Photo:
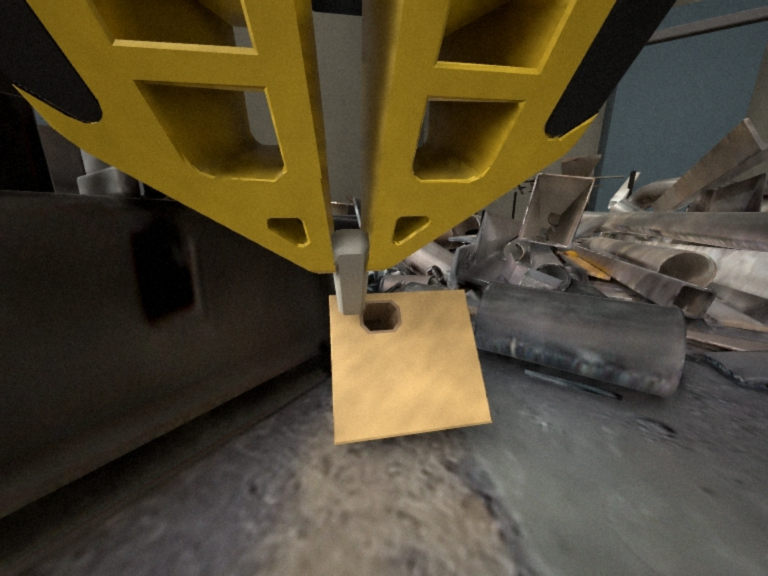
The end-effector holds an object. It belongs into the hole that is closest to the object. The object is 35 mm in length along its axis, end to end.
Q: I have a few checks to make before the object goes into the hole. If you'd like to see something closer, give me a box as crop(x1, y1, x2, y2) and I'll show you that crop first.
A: crop(280, 220, 440, 380)
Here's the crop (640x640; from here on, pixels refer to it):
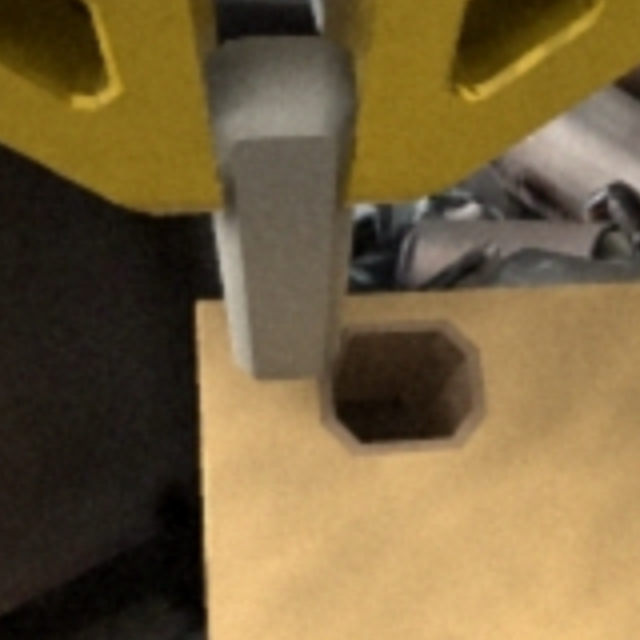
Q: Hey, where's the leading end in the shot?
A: [286, 351]
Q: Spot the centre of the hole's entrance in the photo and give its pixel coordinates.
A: [401, 385]
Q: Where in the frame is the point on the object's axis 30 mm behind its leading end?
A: [282, 130]
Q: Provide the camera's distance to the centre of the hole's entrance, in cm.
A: 8.2 cm
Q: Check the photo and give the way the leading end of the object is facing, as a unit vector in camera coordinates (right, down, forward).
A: [-0.10, 0.41, 0.91]
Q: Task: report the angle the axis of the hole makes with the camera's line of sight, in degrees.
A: 17 degrees
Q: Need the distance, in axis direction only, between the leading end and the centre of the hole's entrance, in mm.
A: 2.5 mm
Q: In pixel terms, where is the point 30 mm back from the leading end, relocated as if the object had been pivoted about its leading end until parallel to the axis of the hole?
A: [319, 167]
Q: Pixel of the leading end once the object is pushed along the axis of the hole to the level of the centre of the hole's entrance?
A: [284, 360]
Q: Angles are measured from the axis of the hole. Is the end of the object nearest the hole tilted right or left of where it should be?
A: right
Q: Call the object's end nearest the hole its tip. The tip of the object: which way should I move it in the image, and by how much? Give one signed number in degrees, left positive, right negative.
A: 4°
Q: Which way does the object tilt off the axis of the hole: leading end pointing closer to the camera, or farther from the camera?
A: closer
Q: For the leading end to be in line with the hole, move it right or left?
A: right
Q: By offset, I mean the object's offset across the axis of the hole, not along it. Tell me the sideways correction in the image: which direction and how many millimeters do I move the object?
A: Right, 8.7 mm
